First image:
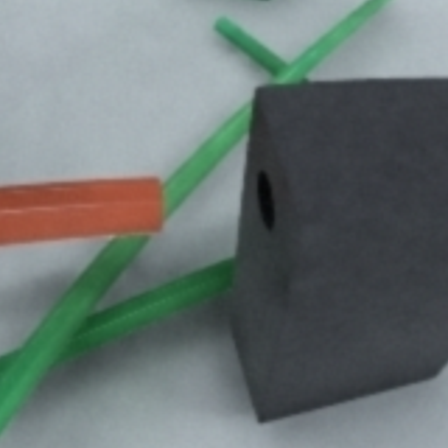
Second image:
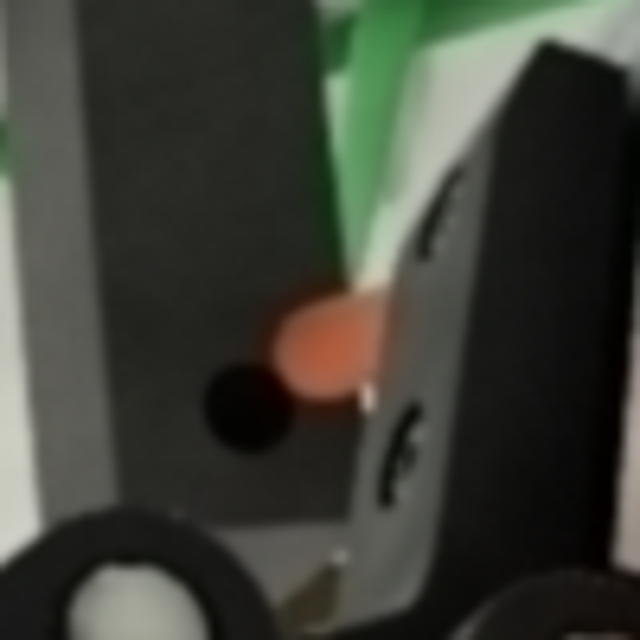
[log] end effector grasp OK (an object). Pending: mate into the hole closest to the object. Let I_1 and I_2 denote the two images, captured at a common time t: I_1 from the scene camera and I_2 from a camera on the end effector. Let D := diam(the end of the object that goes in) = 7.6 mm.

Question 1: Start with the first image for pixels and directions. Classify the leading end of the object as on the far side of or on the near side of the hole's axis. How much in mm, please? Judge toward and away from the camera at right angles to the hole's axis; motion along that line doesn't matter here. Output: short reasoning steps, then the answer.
The first image: leading end at [157, 205], hole at [265, 200]
The second image: leading end at [319, 352], hole at [248, 408]
Let g be the gap along the axis, d the offset away from the first image's camera, and s the offset downward in the first image
s ≈ -1.8 mm
In the first image it looks 14.5 mm out along the axis: 0.97 g + 0.23 d = 14.5
In the second image it looks 7.5 mm out along the axis: 0.34 g + 0.93 d - 0.12 s = 7.5
Solving: g = 14.3 mm, d = 2.6 mm
=> 2.6 mm to the far side
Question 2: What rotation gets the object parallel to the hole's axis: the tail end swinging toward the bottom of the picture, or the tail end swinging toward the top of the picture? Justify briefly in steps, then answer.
Leading end at [157, 205]
20 mm back along its center line: [8, 216]
If it were straight, that would be at [13, 235]
The difference has a component of 18.9 px toward the top of the picture
At about 7.73 px/mm, that's 18.9 / 7.73 = 2.4 mm
Its tail end leans asin(2.4 / 20) = 7° that way, so its leading end points toward the bottom of the picture
=> Down
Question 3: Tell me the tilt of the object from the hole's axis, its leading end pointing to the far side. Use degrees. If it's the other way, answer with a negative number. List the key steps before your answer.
If it were straight, the object would be seen about 87° from end-on
It's seen about 77° from end-on
Its tail end leans 87 - 77 = 10° to the near side, so its leading end points to the far side
=> 10
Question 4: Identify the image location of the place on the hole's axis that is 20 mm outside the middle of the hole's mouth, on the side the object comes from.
[117, 226]
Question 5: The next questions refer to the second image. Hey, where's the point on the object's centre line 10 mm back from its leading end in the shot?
[352, 342]
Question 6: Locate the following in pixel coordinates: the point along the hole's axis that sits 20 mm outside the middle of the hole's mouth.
[302, 345]
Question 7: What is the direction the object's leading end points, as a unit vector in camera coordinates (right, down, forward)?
[-0.43, 0.10, 0.90]
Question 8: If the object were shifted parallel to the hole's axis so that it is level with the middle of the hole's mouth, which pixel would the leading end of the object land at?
[280, 396]
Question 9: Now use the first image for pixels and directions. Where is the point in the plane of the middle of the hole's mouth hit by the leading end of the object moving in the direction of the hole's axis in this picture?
[259, 188]
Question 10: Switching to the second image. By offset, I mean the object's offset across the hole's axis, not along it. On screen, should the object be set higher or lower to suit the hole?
lower
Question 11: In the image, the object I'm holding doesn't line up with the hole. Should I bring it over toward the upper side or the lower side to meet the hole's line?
lower
